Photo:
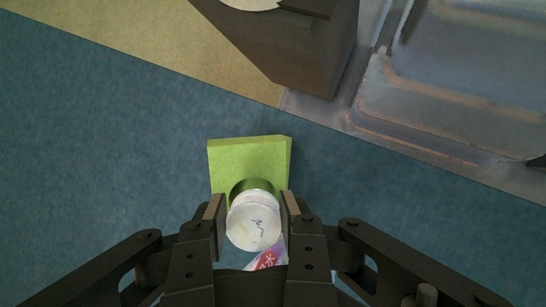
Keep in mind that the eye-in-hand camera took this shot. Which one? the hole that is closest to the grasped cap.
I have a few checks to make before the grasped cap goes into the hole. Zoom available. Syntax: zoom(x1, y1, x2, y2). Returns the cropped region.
zoom(200, 140, 310, 250)
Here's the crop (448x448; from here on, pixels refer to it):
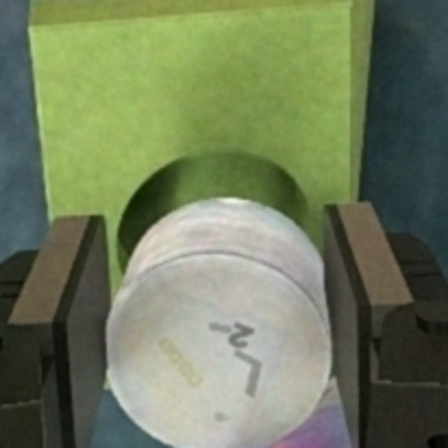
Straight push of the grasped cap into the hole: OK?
Not yet. Swing the grasped cap's tail end 11.1° right and 8.6° to the far side, pivoting on its leading end. Shift the grasped cap 0.6 mm right and 1.7 mm to the near side. Then slide it straight in.
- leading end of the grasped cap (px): (227, 290)
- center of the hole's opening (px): (216, 239)
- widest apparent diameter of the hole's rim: 199 px
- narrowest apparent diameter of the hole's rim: 171 px
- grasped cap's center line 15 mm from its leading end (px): (220, 336)
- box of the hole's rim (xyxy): [116, 149, 312, 324]
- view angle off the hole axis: 30.5°
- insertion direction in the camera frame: [-0.22, -0.33, 0.92]
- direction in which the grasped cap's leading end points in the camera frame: [0.00, -0.24, 0.97]
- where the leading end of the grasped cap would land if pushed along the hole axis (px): (215, 248)
